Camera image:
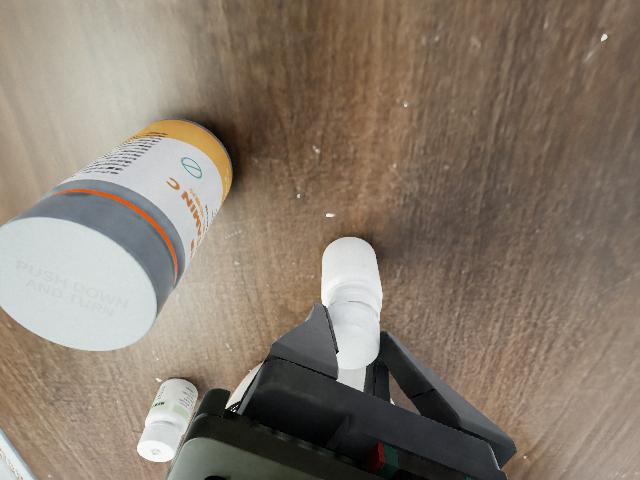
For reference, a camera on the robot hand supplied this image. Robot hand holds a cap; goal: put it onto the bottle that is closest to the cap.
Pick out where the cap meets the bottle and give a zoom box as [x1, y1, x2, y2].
[310, 250, 420, 360]
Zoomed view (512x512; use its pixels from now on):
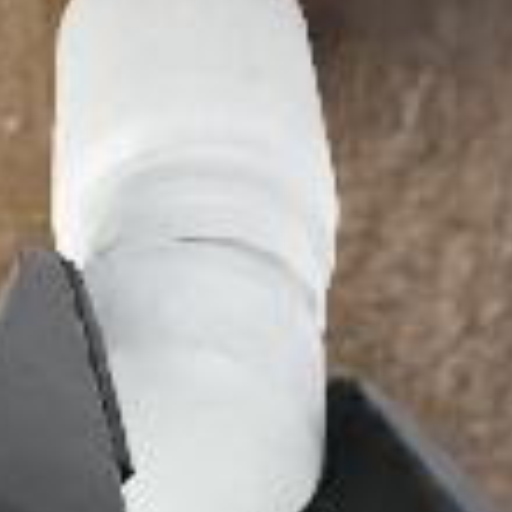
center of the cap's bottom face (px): (180, 348)
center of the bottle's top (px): (203, 327)
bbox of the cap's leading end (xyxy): [40, 239, 323, 450]
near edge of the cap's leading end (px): (172, 238)
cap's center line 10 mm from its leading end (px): (174, 419)
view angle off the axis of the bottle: 43°
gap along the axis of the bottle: 4 mm
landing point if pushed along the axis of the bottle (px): (178, 324)
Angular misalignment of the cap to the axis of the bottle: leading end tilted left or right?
right
